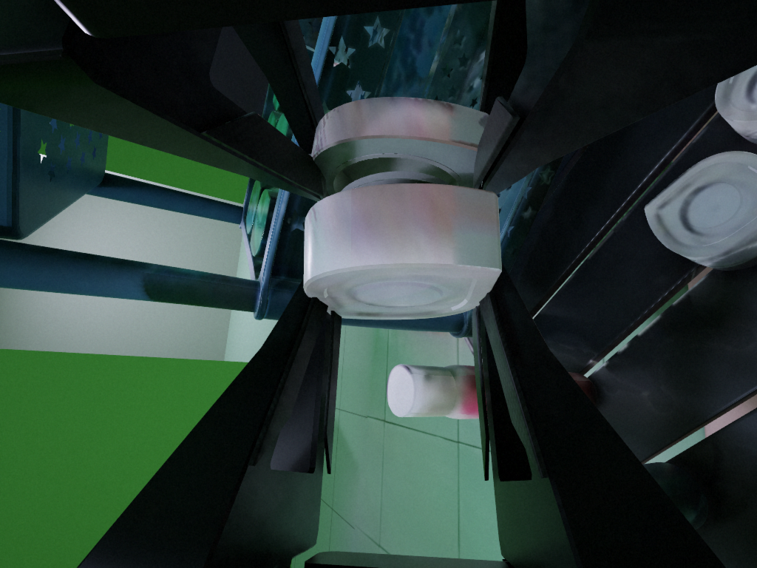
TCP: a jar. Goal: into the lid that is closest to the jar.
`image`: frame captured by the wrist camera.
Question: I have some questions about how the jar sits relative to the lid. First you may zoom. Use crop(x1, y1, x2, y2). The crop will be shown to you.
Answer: crop(260, 100, 530, 370)
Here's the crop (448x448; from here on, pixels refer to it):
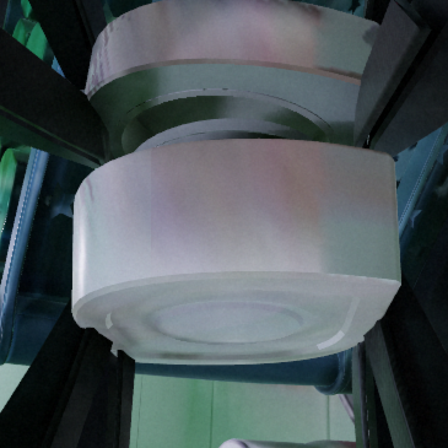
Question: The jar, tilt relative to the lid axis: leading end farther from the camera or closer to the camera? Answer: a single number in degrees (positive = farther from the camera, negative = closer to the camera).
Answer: 4
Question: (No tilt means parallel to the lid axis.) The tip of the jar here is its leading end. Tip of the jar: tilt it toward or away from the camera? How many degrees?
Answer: Toward, 4°
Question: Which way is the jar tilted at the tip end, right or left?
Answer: Left
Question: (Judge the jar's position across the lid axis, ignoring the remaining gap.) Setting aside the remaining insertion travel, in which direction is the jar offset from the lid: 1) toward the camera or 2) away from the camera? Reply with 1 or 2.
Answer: 1
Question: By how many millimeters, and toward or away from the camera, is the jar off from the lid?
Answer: 2.4 mm toward the camera.
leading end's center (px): (227, 177)
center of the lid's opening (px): (225, 155)
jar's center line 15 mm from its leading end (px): (228, 256)
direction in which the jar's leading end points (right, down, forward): [0.00, -0.96, 0.30]
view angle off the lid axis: 63 degrees
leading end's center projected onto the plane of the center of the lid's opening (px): (229, 149)
